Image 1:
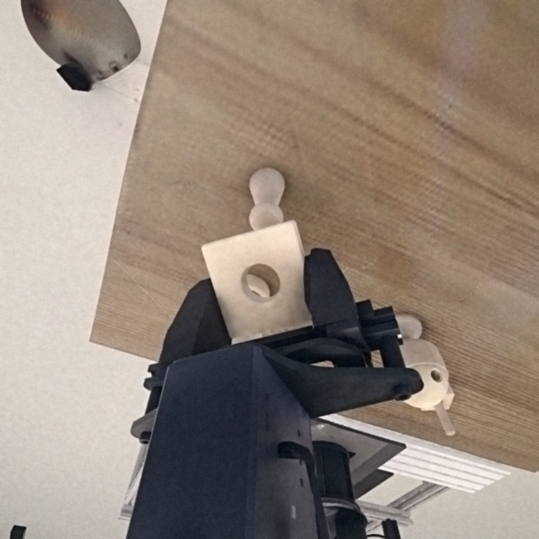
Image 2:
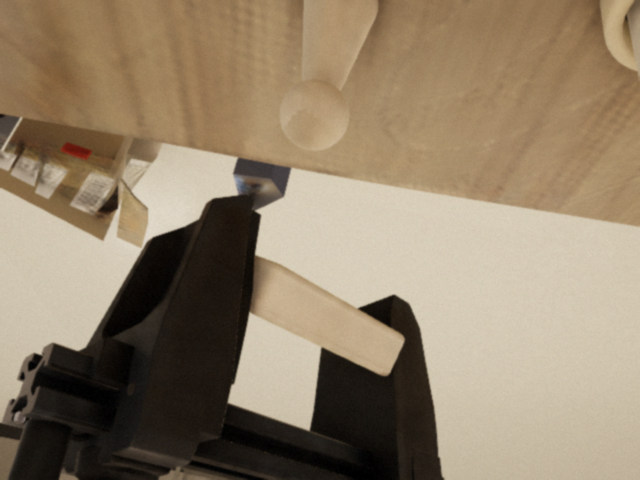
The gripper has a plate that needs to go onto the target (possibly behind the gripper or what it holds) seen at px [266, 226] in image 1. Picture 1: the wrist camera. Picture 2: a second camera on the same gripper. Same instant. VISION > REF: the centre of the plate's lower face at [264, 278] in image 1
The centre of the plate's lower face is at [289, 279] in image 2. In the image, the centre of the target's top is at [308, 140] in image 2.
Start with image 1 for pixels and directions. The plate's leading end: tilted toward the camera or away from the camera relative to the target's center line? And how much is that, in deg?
Away, 24°

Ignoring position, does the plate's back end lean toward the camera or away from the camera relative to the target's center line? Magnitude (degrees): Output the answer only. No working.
Toward, 24°

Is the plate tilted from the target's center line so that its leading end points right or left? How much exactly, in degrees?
Right, 13°

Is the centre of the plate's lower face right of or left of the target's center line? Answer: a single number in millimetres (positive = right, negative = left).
-0.2

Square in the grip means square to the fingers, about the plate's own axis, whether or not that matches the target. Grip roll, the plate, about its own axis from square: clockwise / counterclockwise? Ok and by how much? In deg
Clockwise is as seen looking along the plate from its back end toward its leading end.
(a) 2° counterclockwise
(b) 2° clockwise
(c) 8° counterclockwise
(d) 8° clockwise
b

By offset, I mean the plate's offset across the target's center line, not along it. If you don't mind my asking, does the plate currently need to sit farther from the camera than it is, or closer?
closer

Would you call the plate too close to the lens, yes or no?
No
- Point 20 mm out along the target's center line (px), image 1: [265, 245]
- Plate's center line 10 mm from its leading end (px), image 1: [259, 283]
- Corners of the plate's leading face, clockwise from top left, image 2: [174, 224], [278, 262], [411, 338], [295, 290]
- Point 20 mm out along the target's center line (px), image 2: [295, 198]
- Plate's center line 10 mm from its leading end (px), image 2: [270, 318]
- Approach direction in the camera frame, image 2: [0.17, -0.84, 0.52]
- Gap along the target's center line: 44.2 mm
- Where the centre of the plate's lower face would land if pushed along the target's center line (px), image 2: [320, 140]
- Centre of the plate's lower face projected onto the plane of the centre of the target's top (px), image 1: [265, 231]
